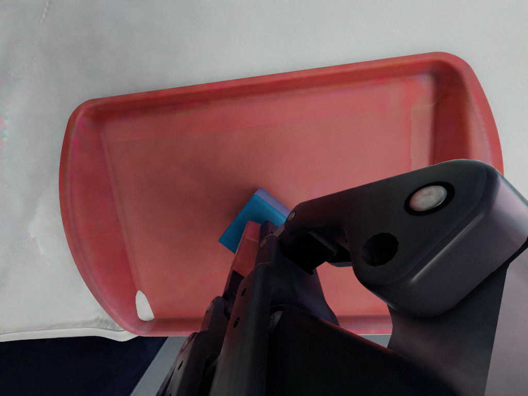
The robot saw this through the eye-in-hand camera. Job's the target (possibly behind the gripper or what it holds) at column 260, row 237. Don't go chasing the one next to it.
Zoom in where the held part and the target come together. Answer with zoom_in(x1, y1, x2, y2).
zoom_in(200, 140, 360, 300)
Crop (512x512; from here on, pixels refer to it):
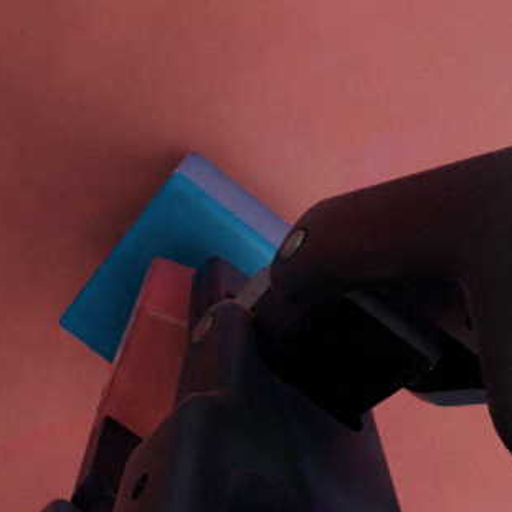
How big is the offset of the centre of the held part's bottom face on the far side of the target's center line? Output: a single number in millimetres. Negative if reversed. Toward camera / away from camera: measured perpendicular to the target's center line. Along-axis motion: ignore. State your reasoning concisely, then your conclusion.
Leading end at [190, 327], target at [193, 312]
Gap along the axis ≈ 2.6 mm
Pushed straight on, it lands at [191, 323]
Its miss has a component of 10.9 px further from the camera
Scale that way ≈ 3.84 px/mm
Offset = 10.9 / 3.84 = 2.8 mm
Answer: 2.8
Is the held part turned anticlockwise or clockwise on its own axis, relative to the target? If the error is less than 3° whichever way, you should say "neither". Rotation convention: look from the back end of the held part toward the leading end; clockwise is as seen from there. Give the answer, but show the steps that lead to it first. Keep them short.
Across its leading end, its midline runs from [133, 307] to [247, 347]
Matched to the target, that would run from [142, 292] to [238, 361]
So it's rolled about 17° anticlockwise
Answer: Anticlockwise
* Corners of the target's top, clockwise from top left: [174, 171], [339, 299], [211, 443], [54, 324]
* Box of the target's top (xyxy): [54, 171, 339, 443]
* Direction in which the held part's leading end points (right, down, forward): [-0.01, -0.19, 0.98]
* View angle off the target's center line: 23°
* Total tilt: 5°
